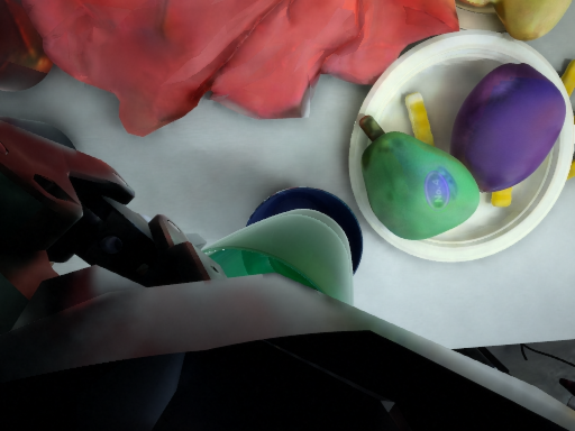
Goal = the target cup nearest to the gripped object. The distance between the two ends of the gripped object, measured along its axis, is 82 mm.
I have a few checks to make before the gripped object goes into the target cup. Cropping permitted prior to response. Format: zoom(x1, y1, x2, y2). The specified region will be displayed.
zoom(230, 120, 440, 330)
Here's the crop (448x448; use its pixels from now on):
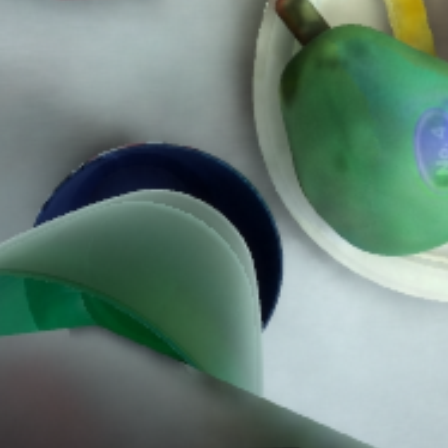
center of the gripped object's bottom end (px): [164, 273]
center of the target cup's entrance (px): [154, 272]
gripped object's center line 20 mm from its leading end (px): [144, 308]
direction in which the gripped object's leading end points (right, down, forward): [0.31, -0.36, 0.88]
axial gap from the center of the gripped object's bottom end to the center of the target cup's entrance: 17 mm
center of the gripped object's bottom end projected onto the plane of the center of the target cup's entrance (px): [159, 257]

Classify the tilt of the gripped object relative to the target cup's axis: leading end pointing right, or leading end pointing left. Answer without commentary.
right

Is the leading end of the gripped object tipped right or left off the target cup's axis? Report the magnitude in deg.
right, 22°

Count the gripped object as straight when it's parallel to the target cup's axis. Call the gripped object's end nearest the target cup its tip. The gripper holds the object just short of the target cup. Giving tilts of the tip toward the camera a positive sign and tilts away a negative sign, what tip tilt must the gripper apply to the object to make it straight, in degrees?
-5°

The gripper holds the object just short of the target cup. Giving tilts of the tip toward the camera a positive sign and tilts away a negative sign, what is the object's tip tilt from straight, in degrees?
+5°

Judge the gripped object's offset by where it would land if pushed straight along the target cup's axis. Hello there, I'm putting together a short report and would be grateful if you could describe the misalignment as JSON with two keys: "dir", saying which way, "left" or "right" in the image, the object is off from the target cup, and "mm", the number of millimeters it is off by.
{"dir": "right", "mm": 3}

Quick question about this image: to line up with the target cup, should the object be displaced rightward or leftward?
It should be displaced leftward.

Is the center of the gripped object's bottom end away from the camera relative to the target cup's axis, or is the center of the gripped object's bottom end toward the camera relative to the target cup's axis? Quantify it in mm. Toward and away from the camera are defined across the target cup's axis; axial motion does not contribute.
toward, 4 mm

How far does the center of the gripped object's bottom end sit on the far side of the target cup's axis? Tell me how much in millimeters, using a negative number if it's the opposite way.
-4
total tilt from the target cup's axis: 23°
